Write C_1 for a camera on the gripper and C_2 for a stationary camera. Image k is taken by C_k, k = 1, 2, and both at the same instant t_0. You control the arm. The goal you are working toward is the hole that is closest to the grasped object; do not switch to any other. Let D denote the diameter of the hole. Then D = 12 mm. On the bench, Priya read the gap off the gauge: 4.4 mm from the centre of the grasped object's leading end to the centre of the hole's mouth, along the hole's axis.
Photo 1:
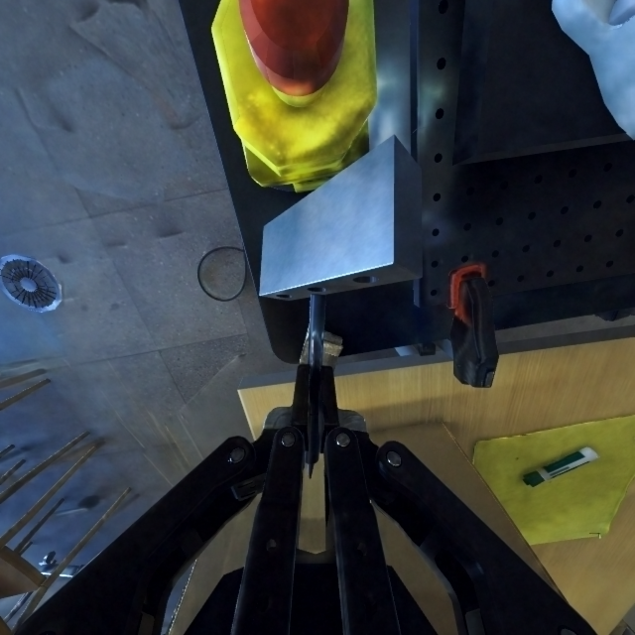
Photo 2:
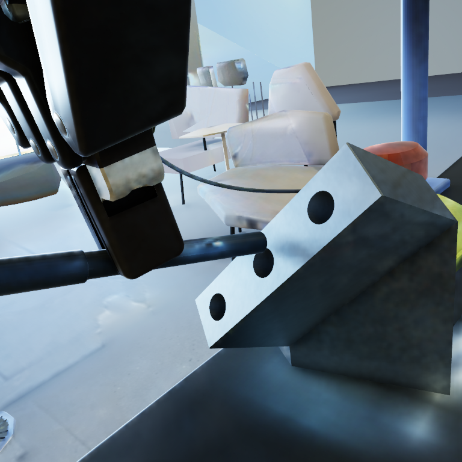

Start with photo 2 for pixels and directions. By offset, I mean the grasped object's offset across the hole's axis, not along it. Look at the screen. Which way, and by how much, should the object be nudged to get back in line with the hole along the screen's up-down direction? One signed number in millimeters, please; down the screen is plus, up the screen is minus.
+7.8 mm
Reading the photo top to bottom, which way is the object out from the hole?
Toward the top
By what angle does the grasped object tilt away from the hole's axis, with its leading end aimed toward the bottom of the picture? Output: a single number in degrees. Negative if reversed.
-13.5
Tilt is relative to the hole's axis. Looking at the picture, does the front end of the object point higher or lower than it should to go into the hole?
higher
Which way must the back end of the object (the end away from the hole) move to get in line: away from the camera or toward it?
Toward it
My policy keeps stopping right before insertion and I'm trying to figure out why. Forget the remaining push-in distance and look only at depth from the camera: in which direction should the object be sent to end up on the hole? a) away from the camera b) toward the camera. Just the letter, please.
a
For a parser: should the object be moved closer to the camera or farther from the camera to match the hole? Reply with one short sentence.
It should be moved farther from the camera.
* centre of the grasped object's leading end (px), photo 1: x=318, y=294
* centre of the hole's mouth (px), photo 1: x=317, y=289
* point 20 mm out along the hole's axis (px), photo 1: x=315, y=323
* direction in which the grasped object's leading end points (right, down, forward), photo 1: [0.05, -0.99, -0.14]
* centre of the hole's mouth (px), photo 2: x=263, y=262
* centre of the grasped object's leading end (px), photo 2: x=260, y=242
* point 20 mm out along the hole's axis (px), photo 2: x=223, y=257
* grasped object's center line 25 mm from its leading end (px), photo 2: x=206, y=249
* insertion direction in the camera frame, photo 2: [0.78, 0.14, 0.61]
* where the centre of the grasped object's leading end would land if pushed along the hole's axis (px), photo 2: x=268, y=243
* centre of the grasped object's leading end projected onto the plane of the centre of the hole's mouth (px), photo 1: x=318, y=286
